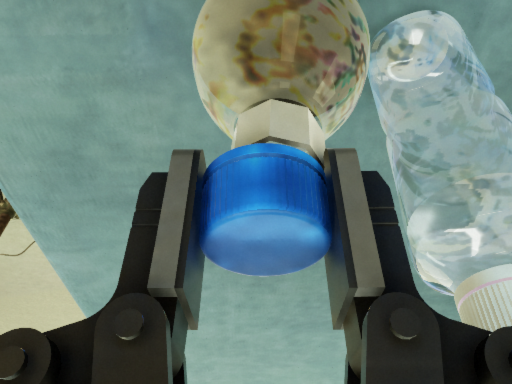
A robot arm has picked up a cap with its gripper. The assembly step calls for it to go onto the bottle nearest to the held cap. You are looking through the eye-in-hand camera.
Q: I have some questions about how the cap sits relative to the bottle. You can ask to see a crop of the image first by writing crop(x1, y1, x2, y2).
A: crop(130, 60, 360, 290)
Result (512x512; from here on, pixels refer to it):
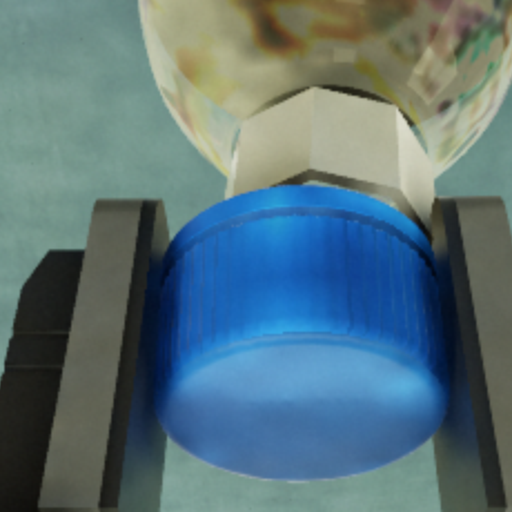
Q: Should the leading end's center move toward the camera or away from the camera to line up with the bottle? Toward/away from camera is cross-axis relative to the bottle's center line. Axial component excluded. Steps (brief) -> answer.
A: Leading end at x=298, y=280, bottle at x=324, y=256
Gap along the axis ≈ 2.5 mm
Pushed straight on, it lands at x=299, y=264
Its miss has a component of 8.7 px away from the camera
Scale that way ≈ 6.29 px/mm
Offset = 8.7 / 6.29 = 1.4 mm
=> Toward
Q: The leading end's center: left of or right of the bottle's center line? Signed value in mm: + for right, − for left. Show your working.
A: Leading end at x=298, y=280, bottle at x=324, y=256
Gap along the axis ≈ 2.5 mm
Pushed straight on, it lands at x=299, y=264
Its miss has a component of 25.1 px left
Scale that way ≈ 8.85 px/mm
Offset = 25.1 / 8.85 = 2.8 mm
=> -2.8
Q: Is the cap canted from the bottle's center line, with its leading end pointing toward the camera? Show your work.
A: Leading end at x=298, y=280
10 mm back along its center line: x=300, y=354
If it were straight, that would be at x=294, y=349
The difference has a component of 5.4 px away from the camera
At about 6.11 px/mm, that's 5.4 / 6.11 = 0.9 mm
Its tail end leans asin(0.9 / 10) = 5° that way, so its leading end points toward the camera
=> Yes
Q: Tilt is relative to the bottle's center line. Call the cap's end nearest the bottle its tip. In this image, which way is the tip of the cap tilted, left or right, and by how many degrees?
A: Left, 4 degrees
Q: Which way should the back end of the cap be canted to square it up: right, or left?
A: It should be canted left.
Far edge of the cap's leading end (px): x=295, y=357
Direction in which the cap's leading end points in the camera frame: [-0.01, -0.79, 0.62]
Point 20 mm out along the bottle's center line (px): x=320, y=399
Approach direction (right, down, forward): [0.05, -0.73, 0.68]
